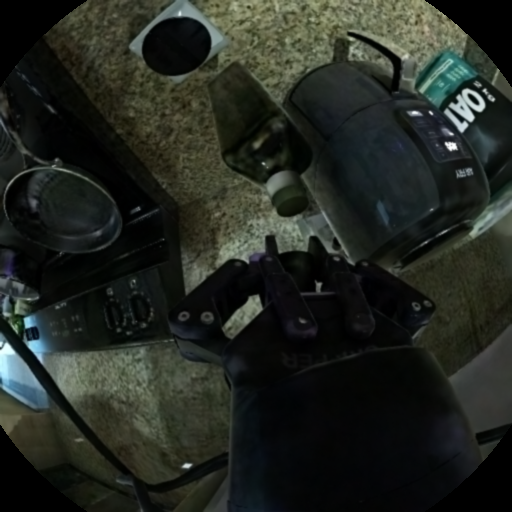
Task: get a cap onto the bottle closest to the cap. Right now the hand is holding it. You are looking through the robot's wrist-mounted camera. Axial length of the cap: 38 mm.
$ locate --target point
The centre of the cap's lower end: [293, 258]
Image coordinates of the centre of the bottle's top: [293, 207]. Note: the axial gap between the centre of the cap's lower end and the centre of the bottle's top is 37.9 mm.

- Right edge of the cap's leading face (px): [313, 256]
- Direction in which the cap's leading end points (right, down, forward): [0.00, -0.93, 0.37]
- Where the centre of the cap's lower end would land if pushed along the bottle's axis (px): [279, 217]
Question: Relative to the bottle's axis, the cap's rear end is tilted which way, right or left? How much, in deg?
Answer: Left, 14 deg
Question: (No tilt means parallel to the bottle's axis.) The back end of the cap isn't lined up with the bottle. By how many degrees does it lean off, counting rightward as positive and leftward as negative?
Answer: -14°
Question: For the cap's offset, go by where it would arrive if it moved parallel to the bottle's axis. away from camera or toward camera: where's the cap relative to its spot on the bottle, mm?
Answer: away from camera, 7 mm
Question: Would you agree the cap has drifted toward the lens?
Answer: No
